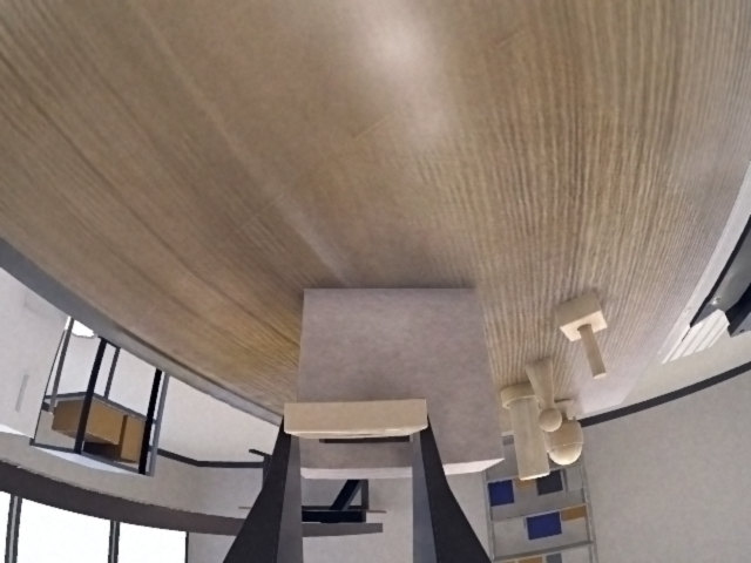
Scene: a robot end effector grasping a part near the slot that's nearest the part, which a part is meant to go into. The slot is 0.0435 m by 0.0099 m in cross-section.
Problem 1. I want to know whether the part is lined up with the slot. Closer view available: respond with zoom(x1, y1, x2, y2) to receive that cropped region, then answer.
zoom(270, 270, 470, 470)
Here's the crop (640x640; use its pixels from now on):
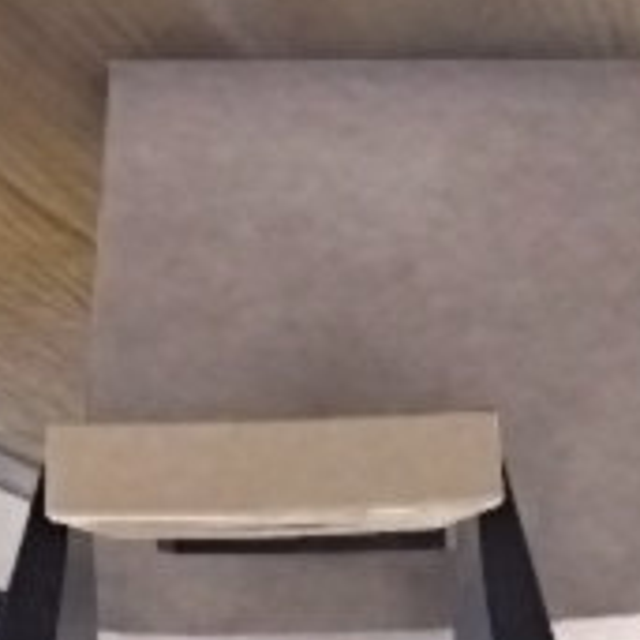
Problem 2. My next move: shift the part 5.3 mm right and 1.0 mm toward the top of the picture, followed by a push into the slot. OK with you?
Not yet. Tilt the part's tail end 10.3° toward the top of the picture, pivoting on its leading end. Then make that move, and slide it straight in.
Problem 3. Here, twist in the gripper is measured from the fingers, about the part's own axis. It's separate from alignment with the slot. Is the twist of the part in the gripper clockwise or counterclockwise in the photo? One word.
counterclockwise
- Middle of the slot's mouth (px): (314,518)
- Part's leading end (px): (276,501)
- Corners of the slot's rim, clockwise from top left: (157,484), (469,480), (474,547), (156,553)
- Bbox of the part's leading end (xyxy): [108, 457, 444, 539]
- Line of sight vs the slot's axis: 13.5°
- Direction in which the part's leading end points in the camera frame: [-0.05, 0.43, 0.90]
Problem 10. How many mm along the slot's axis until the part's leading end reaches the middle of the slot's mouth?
Hard to tell when looking along the axis: about 0 to 16 mm. A side view would settle it.
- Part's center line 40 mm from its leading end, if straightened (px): (275,401)
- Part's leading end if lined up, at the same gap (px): (317,494)
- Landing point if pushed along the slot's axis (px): (276,524)
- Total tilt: 10.3°
